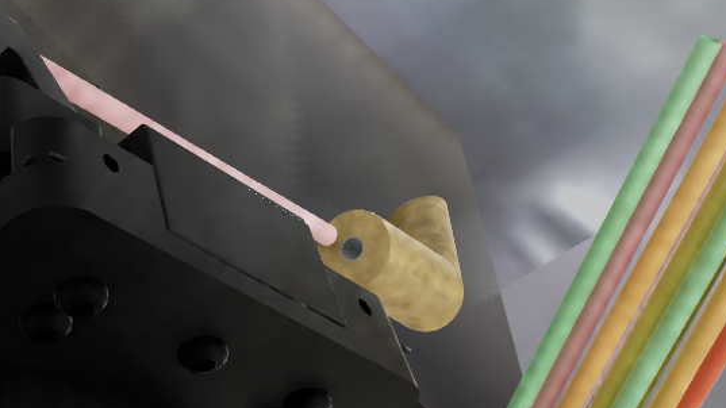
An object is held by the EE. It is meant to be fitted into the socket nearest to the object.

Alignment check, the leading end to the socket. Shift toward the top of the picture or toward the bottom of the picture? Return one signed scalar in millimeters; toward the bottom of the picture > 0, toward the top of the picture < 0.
-0.3
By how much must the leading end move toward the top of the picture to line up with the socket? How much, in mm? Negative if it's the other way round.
0.3
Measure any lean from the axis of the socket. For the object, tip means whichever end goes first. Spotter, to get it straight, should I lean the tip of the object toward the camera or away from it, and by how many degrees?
Away from the camera, 3°
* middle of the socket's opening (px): (352, 248)
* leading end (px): (328, 235)
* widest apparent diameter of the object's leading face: 21 px
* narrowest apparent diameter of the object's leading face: 17 px
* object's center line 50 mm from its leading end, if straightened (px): (214, 167)
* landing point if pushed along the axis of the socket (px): (353, 250)
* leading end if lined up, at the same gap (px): (327, 233)
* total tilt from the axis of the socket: 3°
